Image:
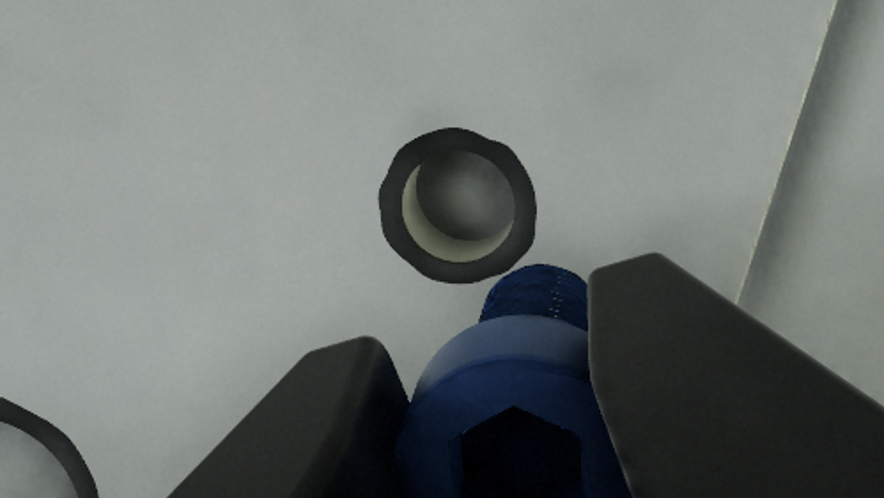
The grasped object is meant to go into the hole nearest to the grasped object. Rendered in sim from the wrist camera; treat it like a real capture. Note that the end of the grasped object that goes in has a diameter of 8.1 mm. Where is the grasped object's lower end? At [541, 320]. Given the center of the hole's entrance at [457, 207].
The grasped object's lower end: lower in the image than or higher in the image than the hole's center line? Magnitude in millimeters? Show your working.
Leading end at [541, 320], hole at [457, 207]
Gap along the axis ≈ 20.9 mm
Pushed straight in, it lands at [555, 257]
Its miss has a component of 48.2 px down in the image
Scale that way ≈ 12.36 px/mm
Offset = 48.2 / 12.36 = 3.9 mm
So: lower, 3.9 mm

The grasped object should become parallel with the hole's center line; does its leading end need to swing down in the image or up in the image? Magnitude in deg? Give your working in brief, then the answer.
Leading end at [541, 320]
20 mm back along its center line: [525, 422]
If it were straight, that would be at [522, 407]
The difference has a component of 14.2 px down in the image
At about 17.39 px/mm, that's 14.2 / 17.39 = 0.8 mm
Its rear end leans asin(0.8 / 20) = 2° that way, so its leading end points up in the image
So: down, 2°

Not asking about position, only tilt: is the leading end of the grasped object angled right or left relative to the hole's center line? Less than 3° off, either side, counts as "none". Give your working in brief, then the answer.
Leading end at [541, 320]
20 mm back along its center line: [525, 422]
If it were straight, that would be at [522, 407]
The difference has a component of 3.5 px right
At about 18.09 px/mm, that's 3.5 / 18.09 = 0.2 mm
Its rear end leans asin(0.2 / 20) = 1° that way, so its leading end points left
So: none

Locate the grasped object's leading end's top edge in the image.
[541, 261]

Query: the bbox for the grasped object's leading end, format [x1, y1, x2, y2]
[480, 261, 602, 378]

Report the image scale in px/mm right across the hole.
12.5

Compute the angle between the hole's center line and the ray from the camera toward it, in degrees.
12°

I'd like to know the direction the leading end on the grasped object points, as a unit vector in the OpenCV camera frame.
[0.07, -0.24, 0.97]

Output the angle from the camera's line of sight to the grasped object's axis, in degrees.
16°
